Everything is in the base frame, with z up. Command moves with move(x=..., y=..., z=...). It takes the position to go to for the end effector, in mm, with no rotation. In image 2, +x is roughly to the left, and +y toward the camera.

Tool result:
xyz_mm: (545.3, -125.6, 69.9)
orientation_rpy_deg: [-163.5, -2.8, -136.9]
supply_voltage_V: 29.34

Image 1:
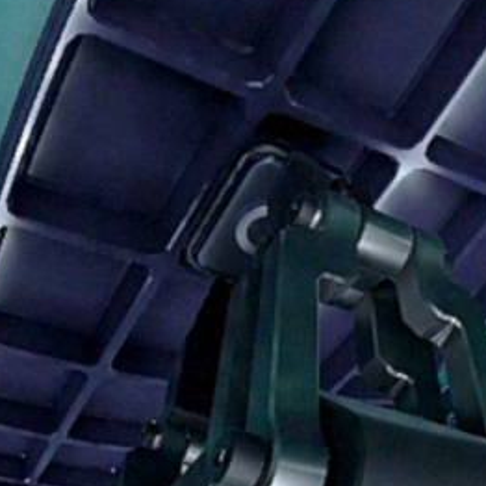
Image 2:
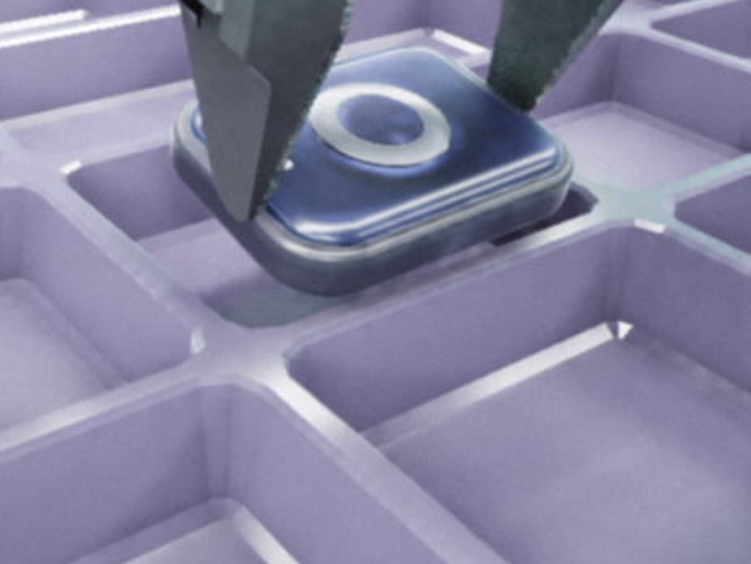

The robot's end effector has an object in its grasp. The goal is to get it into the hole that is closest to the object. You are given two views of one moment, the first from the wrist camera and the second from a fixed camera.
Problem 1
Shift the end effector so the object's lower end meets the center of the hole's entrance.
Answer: move(x=551.6, y=-136.4, z=63.2)
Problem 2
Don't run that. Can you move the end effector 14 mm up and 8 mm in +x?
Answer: move(x=553.3, y=-125.6, z=83.9)
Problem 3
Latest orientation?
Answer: [-163.5, -2.8, -136.9]
